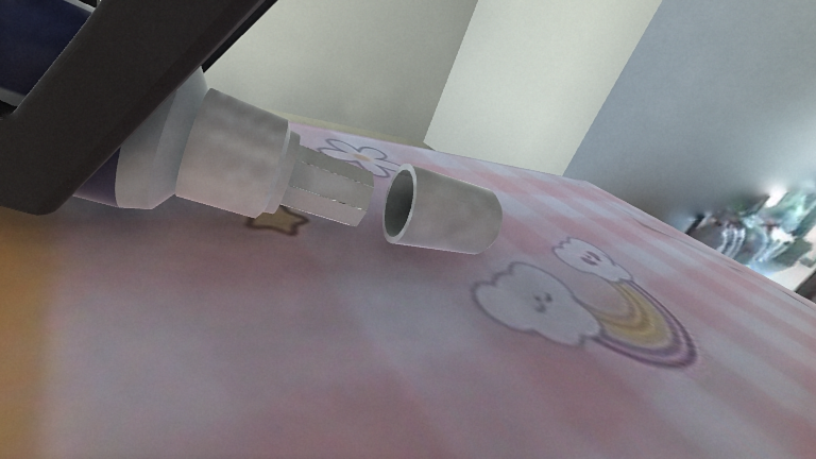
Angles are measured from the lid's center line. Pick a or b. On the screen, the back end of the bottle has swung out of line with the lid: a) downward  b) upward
b

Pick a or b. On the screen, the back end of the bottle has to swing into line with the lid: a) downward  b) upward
a

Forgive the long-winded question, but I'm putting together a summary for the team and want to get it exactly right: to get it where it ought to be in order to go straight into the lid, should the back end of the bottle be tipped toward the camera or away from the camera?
Away

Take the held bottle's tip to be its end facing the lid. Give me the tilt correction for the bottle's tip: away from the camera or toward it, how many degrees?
Toward the camera, 1.9°

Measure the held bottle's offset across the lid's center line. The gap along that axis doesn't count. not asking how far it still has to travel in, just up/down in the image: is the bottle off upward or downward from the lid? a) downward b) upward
a

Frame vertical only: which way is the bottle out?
Toward the bottom

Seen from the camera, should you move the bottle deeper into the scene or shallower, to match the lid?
Shallower
